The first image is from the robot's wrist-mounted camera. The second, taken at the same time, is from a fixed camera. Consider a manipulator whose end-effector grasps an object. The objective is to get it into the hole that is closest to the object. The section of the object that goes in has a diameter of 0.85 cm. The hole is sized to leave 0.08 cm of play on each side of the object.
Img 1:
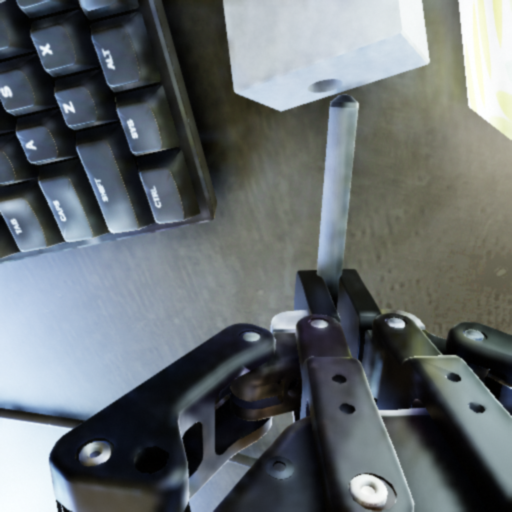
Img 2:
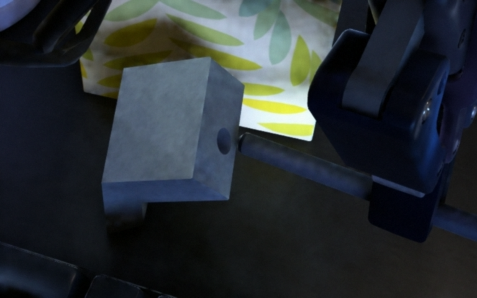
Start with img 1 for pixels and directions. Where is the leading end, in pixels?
(345, 94)
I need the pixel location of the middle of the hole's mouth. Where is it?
(325, 86)
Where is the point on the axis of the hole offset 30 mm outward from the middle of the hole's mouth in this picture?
(337, 189)
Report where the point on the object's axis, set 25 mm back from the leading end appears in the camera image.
(337, 177)
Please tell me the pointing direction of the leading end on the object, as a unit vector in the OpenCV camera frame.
[0.03, -0.94, -0.34]
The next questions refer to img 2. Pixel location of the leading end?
(238, 140)
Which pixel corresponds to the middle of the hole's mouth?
(224, 141)
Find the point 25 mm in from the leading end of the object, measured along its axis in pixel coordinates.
(296, 162)
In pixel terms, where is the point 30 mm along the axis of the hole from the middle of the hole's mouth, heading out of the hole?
(295, 136)
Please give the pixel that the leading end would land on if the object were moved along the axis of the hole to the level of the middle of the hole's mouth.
(235, 140)
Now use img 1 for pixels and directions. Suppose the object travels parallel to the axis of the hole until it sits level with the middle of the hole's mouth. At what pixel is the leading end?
(344, 89)
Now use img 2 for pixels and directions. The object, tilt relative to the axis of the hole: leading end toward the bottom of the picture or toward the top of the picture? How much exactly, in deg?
22° up
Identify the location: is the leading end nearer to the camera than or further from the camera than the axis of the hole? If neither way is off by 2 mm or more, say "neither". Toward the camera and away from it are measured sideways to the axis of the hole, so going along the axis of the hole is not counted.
Further
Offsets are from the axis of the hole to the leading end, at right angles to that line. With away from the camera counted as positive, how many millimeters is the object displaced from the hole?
8.0 mm
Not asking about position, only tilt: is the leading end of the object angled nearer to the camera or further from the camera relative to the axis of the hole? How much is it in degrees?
5° nearer
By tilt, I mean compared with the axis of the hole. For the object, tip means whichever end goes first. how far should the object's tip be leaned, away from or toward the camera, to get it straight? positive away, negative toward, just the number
+5°
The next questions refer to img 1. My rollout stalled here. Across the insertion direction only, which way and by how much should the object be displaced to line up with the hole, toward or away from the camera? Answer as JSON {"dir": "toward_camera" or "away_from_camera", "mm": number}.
{"dir": "toward_camera", "mm": 5.9}
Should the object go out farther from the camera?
No
